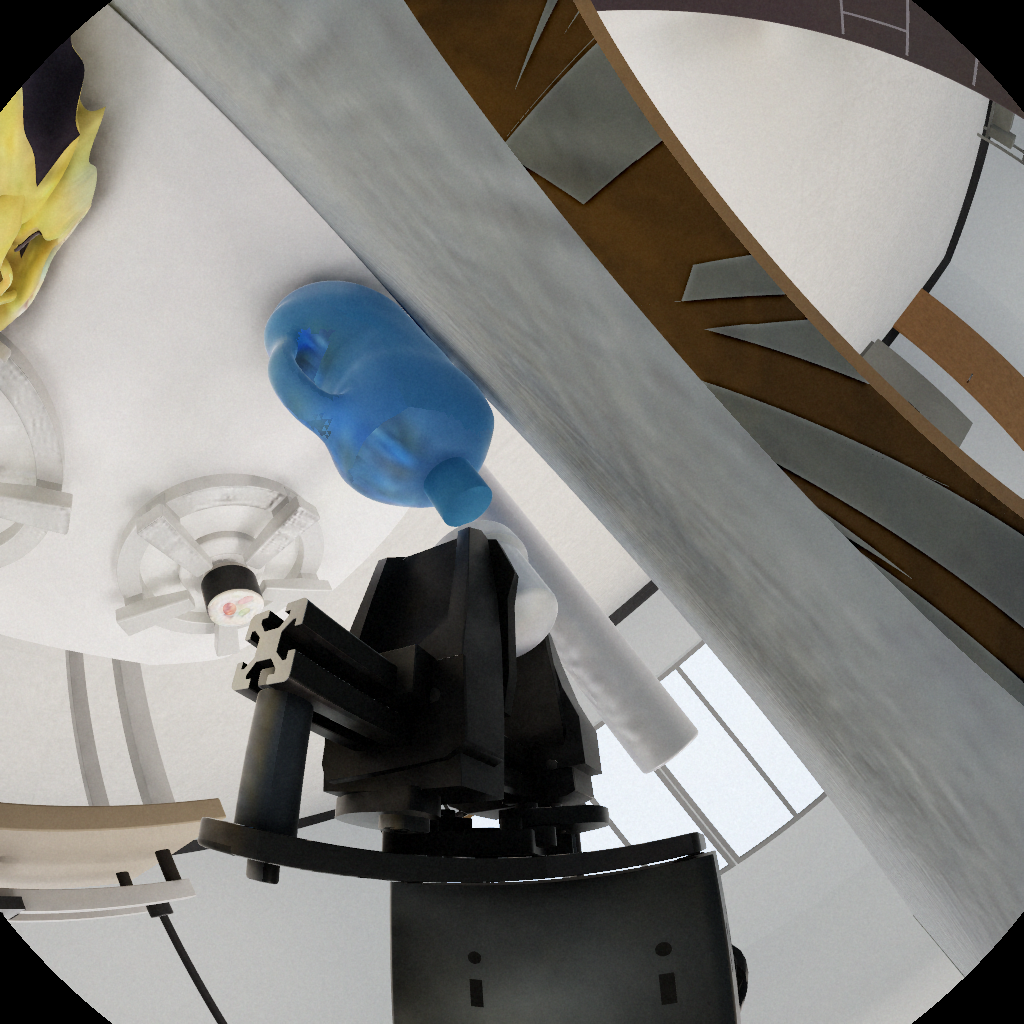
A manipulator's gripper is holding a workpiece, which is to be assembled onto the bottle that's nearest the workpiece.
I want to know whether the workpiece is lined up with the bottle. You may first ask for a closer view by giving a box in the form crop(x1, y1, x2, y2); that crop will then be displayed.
crop(360, 470, 590, 700)
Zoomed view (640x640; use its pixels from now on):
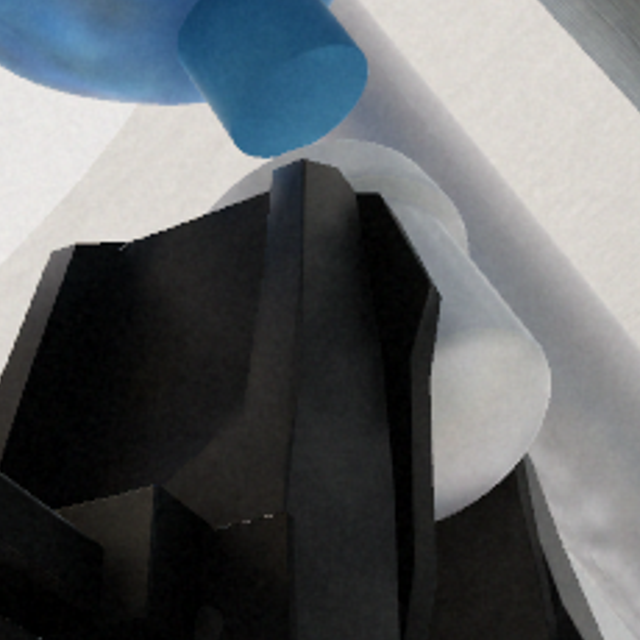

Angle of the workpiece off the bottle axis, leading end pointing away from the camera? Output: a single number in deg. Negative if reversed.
20

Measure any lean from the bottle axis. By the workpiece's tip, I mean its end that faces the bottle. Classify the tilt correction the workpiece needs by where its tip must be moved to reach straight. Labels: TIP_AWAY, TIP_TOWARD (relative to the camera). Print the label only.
TIP_TOWARD

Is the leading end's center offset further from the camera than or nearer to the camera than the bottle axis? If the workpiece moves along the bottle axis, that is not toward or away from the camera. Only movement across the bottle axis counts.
nearer

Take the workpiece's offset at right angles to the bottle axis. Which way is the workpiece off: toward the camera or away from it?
Toward the camera, 5 mm.
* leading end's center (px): (311, 265)
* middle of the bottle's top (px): (303, 104)
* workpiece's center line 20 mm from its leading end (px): (420, 410)
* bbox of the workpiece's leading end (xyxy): [172, 136, 439, 380]
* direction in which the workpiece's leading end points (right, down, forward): [-0.48, -0.46, 0.75]
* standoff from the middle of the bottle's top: 17 mm
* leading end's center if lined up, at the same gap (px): (398, 233)
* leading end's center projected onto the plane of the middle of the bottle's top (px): (218, 129)
